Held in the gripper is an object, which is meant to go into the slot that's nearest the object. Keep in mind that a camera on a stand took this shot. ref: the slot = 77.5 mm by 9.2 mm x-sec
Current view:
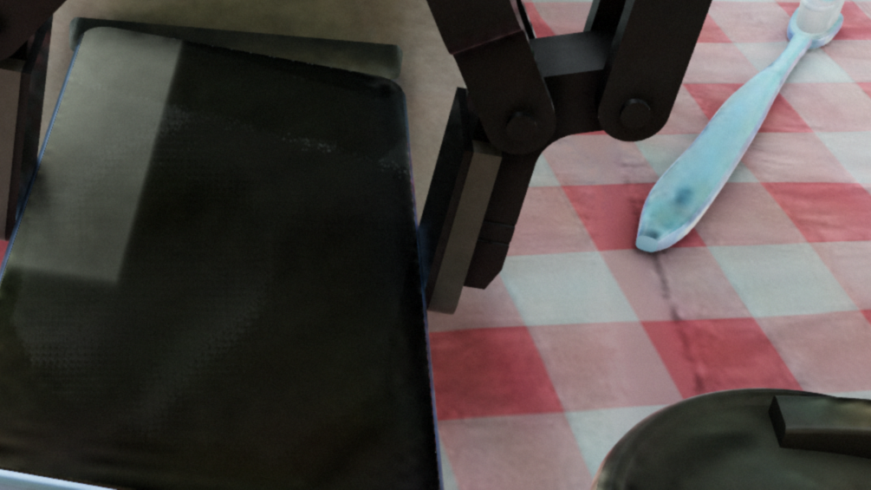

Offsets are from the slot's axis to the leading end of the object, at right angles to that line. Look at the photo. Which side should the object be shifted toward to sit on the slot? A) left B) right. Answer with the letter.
A

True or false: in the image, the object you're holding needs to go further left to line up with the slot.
True

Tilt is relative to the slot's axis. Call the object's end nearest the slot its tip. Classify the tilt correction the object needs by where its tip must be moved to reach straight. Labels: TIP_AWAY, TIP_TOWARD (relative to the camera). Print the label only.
TIP_TOWARD

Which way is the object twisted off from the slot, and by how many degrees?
Clockwise, 6°

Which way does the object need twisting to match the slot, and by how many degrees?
Counterclockwise, 6°

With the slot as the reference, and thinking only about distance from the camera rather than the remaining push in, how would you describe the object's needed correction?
Closer to the camera

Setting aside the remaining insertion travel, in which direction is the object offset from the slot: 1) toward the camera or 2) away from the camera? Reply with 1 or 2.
2
